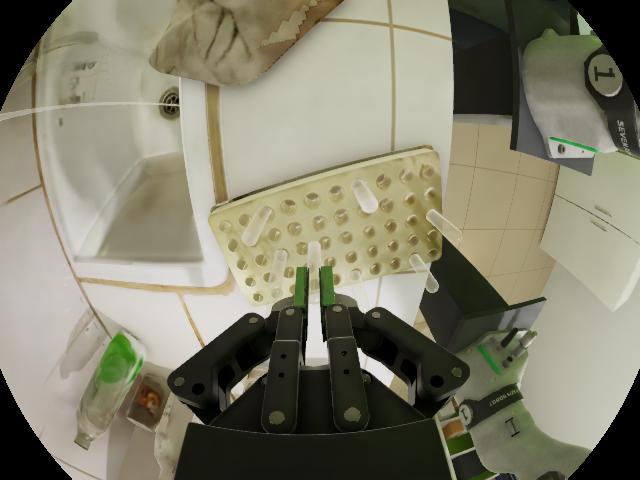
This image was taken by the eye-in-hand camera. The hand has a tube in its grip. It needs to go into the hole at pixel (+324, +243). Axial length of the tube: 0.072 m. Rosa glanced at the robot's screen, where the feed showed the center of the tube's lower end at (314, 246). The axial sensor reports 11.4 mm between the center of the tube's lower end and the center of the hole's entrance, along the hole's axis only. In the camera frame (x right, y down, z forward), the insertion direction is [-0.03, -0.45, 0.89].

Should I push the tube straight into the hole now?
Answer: No. Shift the tube 9.1 mm right and 3.7 mm farther from the camera. Then slide it straight in.
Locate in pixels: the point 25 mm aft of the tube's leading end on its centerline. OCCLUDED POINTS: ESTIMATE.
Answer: (314, 261)
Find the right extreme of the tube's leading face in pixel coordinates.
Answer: (320, 246)
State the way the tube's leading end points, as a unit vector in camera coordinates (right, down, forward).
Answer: [-0.02, -0.43, 0.90]
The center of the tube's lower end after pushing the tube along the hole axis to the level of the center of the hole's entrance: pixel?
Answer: (314, 240)
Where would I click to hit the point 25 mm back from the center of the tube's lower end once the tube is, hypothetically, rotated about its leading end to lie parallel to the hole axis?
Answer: (314, 262)
